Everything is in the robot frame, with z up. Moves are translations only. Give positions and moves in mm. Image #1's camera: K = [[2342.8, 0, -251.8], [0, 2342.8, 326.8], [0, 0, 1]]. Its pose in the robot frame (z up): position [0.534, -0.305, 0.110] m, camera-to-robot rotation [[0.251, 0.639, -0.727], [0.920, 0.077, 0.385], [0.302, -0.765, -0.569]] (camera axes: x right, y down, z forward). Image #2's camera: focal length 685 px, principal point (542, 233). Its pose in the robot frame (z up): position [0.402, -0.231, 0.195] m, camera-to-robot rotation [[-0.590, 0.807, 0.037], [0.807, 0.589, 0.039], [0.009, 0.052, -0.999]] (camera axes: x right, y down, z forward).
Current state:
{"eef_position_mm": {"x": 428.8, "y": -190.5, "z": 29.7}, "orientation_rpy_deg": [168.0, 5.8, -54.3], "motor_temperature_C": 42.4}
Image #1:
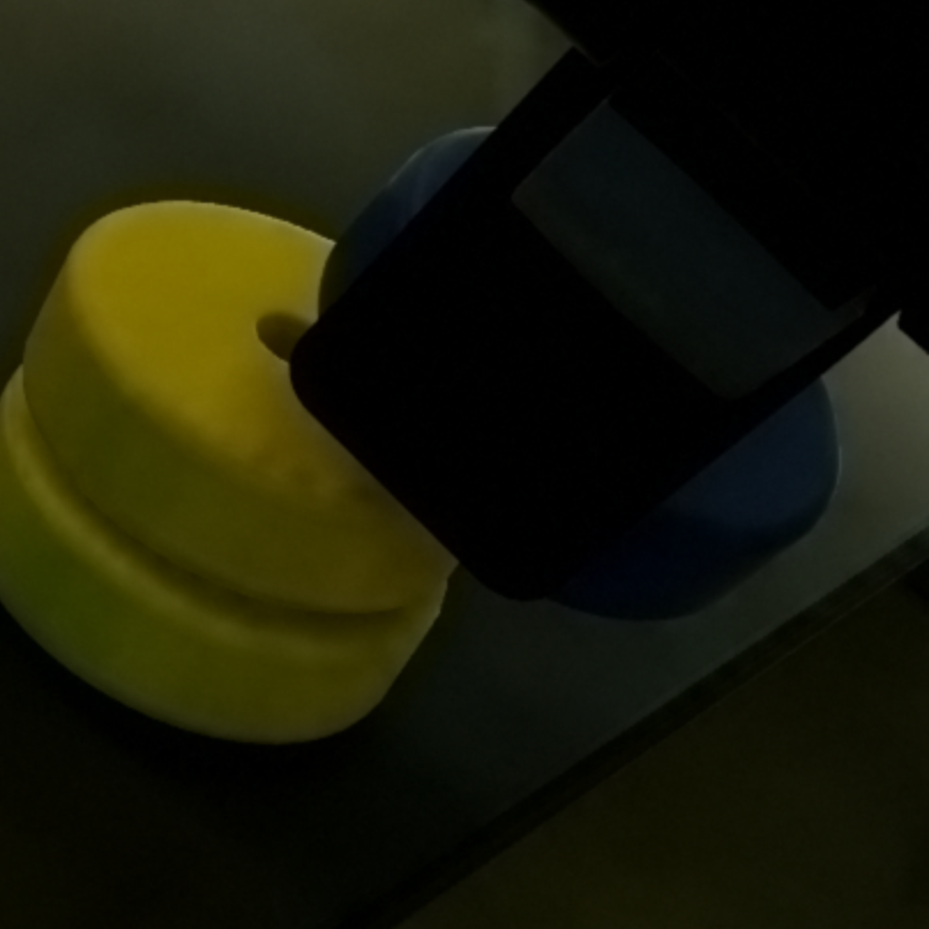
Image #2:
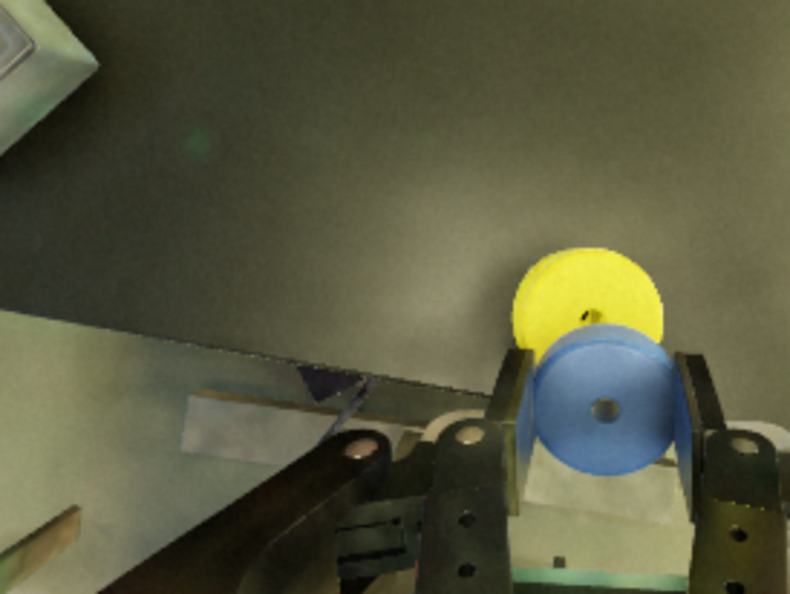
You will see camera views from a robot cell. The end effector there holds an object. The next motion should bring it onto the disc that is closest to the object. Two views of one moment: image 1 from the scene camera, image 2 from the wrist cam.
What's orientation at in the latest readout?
[168.0, 5.8, -54.3]

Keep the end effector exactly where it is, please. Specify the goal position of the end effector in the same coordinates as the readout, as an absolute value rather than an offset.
{"x": 428.8, "y": -190.5, "z": 29.7}
